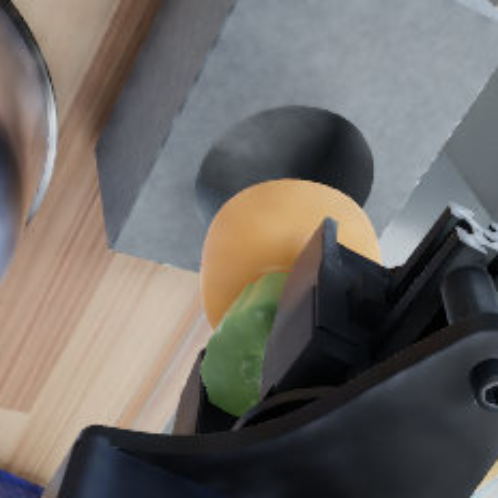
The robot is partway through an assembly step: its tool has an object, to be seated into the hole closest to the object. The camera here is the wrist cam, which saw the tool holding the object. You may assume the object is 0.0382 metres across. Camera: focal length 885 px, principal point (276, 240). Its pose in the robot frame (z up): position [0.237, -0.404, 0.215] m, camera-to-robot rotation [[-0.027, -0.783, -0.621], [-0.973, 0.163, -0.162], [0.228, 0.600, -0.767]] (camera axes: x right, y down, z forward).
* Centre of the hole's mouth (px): (286, 185)
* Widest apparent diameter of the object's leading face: 171 px
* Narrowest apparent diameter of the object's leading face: 143 px
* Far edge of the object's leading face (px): (315, 317)
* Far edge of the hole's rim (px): (312, 250)
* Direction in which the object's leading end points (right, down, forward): [0.01, -0.52, 0.85]
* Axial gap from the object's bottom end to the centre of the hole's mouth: 22.2 mm
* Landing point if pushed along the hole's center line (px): (268, 194)
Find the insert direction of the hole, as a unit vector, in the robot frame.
[0.00, 0.00, -1.00]
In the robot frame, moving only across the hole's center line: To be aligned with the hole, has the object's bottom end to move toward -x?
No
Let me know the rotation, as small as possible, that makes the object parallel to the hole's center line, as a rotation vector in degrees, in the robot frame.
[14, -7, 0]
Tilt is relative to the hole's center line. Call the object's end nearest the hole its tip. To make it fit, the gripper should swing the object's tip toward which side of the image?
Left
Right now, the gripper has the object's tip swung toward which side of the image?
Right
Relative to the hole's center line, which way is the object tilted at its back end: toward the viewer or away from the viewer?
Toward
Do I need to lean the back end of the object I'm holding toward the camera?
No.
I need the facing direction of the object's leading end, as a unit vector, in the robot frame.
[-0.12, -0.24, -0.96]
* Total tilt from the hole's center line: 15°
